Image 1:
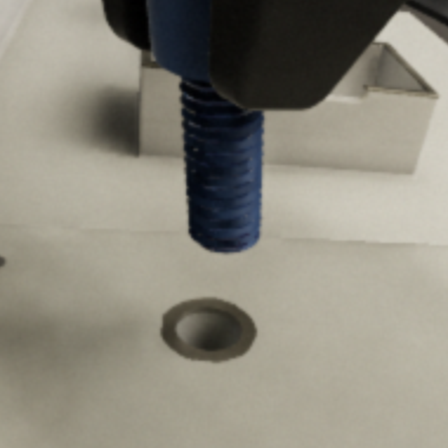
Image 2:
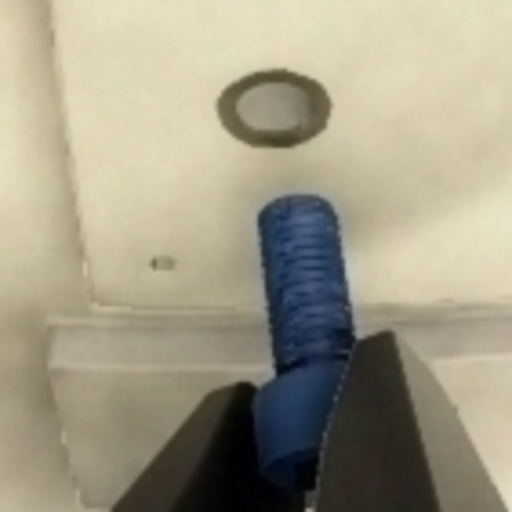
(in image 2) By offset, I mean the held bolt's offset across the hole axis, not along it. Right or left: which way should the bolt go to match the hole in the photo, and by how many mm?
Left, 1.6 mm
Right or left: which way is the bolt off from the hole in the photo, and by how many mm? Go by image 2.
Right, 1.6 mm
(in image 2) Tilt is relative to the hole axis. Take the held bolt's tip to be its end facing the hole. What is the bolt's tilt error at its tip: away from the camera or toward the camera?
The tip is off by 7° toward the camera.
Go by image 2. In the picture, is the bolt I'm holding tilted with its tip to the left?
Yes
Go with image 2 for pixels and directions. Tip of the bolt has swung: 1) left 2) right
1
